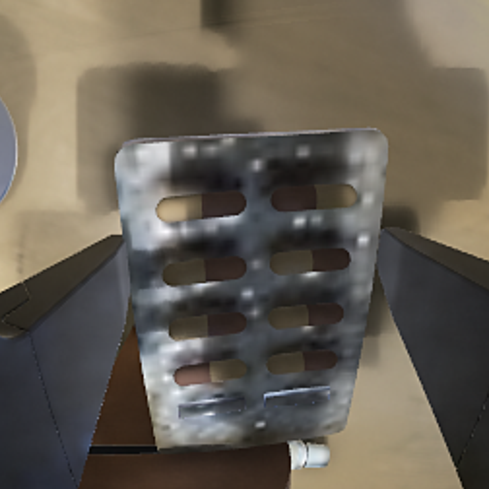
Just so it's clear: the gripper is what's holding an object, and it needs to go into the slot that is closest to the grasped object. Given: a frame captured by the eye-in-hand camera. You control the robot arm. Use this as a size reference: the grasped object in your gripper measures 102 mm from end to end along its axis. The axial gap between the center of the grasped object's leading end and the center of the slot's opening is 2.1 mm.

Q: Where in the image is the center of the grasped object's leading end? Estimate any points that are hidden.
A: (253, 445)
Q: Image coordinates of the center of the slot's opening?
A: (134, 451)
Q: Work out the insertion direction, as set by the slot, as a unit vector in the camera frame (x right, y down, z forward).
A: [0.04, 1.00, 0.04]
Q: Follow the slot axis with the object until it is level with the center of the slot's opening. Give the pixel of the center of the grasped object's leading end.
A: (253, 450)
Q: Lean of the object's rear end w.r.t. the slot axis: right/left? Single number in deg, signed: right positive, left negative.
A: -1
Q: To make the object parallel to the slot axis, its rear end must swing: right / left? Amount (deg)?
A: 1 degree right
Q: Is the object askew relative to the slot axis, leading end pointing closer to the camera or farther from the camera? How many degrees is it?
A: 15 degrees farther
